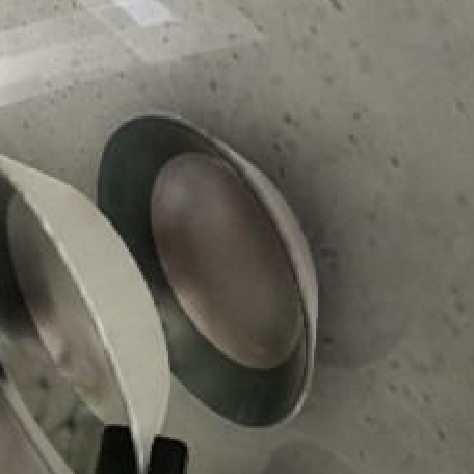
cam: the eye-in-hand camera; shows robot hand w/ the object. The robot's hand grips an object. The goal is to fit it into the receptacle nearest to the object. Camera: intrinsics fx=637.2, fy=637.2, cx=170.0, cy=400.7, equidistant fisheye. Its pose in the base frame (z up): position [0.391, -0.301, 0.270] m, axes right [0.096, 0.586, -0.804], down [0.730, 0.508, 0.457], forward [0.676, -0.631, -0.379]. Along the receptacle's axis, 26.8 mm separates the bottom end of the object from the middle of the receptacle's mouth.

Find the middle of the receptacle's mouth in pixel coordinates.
[186, 279]

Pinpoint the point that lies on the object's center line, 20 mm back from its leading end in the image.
[27, 335]

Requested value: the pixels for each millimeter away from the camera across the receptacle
1.8

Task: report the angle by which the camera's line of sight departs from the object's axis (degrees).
69 degrees

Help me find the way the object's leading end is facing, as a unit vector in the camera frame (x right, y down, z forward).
[0.81, -0.45, 0.38]

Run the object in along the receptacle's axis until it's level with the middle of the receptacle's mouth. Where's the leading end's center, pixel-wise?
[193, 258]

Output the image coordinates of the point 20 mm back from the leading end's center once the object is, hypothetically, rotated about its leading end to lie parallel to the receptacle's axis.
[27, 336]

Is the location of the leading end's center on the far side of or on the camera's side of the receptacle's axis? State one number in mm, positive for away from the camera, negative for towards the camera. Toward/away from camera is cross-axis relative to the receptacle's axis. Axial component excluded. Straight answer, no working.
-7.7

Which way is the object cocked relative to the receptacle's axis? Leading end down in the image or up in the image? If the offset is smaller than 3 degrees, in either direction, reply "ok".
ok

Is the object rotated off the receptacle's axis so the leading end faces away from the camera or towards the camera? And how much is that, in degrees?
0 degrees

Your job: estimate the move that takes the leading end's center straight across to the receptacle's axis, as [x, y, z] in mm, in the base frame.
[8.0, -3.7, 0.0]

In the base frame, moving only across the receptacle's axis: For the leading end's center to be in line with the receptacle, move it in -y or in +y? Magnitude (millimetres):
-y, 3.7 mm

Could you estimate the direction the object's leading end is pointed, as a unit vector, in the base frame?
[0.01, 0.00, -1.00]

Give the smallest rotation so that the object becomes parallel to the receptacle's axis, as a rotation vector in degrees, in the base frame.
[0, 0, 0]

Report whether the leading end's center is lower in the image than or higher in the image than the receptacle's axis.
Higher

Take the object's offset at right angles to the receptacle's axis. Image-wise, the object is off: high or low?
High
